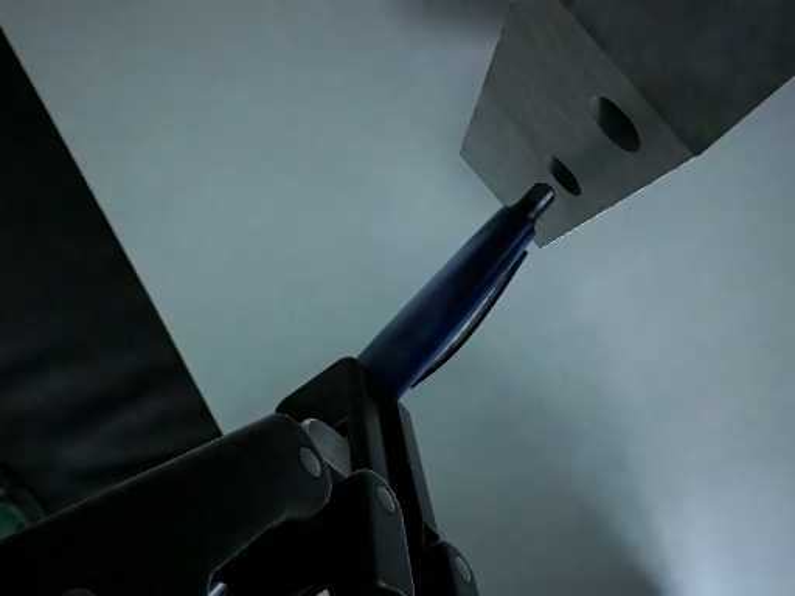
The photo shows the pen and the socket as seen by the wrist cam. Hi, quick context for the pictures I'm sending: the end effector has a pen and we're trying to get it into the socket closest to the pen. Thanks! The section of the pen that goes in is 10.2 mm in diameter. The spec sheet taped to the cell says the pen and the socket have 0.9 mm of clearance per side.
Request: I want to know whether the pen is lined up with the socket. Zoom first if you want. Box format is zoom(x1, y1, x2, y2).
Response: zoom(390, 80, 640, 330)
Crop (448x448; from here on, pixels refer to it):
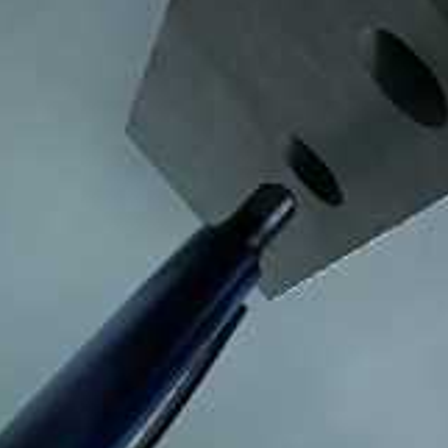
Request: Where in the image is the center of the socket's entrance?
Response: (309, 169)
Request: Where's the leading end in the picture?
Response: (285, 191)
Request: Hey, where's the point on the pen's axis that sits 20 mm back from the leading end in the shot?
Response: (184, 304)
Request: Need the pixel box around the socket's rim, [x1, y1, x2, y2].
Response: [276, 130, 342, 206]
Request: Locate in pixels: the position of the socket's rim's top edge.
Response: (278, 132)
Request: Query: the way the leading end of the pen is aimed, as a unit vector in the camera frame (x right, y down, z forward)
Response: [0.66, -0.73, 0.18]
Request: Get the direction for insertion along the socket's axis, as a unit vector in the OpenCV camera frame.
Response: [0.77, -0.64, 0.03]
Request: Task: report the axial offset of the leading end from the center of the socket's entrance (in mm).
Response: 3.0
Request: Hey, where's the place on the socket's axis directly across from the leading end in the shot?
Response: (290, 184)
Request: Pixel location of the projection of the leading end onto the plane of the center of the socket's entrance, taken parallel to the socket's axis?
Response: (303, 176)
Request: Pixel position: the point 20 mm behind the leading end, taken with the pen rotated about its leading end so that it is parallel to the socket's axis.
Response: (165, 291)
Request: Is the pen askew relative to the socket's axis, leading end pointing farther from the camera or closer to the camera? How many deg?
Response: 8° farther
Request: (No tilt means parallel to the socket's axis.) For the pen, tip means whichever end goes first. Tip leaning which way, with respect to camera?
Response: Away from the camera.
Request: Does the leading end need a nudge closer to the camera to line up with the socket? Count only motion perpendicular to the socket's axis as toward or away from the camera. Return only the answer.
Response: yes
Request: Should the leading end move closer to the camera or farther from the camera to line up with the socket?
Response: closer
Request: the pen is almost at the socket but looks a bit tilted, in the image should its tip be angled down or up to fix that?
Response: its tip should be angled down.
